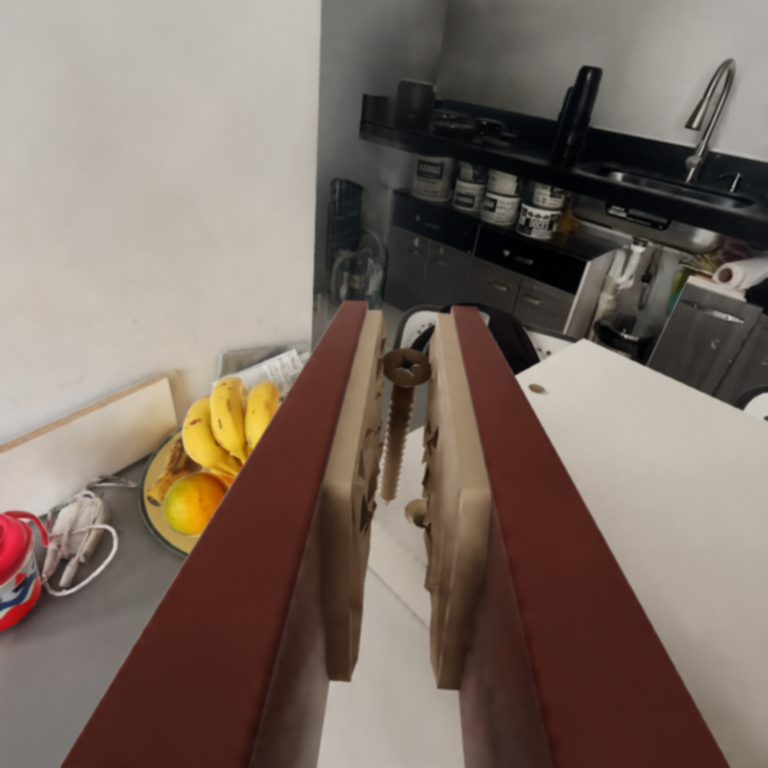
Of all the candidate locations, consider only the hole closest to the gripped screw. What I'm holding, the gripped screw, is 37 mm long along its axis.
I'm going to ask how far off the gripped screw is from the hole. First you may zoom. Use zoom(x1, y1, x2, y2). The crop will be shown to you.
zoom(260, 350, 500, 590)
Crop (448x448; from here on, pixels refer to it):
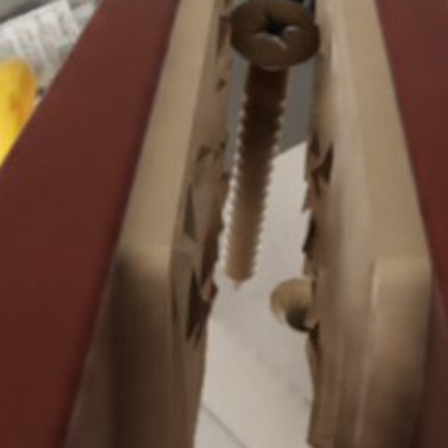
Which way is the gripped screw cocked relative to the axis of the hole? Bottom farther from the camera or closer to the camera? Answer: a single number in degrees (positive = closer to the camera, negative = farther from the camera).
-11.1
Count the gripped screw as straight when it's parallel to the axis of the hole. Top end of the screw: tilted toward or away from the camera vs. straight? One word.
toward
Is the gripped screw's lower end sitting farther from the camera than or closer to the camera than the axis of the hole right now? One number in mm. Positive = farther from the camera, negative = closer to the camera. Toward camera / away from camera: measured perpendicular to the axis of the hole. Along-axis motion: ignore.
-3.6
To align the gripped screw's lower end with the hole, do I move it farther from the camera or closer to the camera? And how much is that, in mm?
Farther, 3.6 mm
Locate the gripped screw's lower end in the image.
[235, 291]
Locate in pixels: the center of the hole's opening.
[305, 305]
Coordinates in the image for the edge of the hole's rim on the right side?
[335, 312]
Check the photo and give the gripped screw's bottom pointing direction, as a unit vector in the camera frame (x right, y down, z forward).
[-0.08, 0.71, 0.70]
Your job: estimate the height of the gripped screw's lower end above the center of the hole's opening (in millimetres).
3.7 mm
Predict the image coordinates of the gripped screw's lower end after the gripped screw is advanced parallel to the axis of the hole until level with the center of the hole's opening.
[231, 315]
